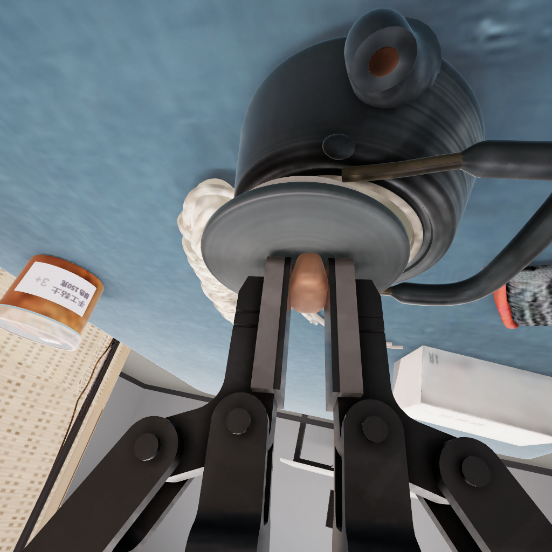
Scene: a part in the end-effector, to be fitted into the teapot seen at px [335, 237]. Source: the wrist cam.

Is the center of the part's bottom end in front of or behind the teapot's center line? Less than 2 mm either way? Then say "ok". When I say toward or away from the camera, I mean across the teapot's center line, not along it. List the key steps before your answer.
Leading end at (303, 232), teapot at (335, 237)
Gap along the axis ≈ 10.6 mm
Pushed straight in, it lands at (309, 207)
Its miss has a component of 24.6 px toward the viewer
Scale that way ≈ 1.81 px/mm
Offset = 24.6 / 1.81 = 13.6 mm
So: In front
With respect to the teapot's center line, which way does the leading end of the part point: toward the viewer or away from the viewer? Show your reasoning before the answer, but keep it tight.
If it were straight, the part would be seen about 53° from end-on
It's seen about 51° from end-on
Its tail end leans 53 - 51 = 2° toward the viewer, so its leading end points away from the viewer
So: Away
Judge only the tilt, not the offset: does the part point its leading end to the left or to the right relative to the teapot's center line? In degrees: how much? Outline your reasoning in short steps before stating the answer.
Leading end at (303, 232)
20 mm back along its center line: (301, 286)
If it were straight, that would be at (290, 286)
The difference has a component of 10.9 px to the right
At about 3.43 px/mm, that's 10.9 / 3.43 = 3.2 mm
Its tail end leans asin(3.2 / 20) = 9° that way, so its leading end points to the left
So: 9 deg left
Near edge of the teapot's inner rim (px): (349, 185)
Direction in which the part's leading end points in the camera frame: [0.07, -0.85, 0.52]
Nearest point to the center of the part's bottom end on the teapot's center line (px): (330, 261)
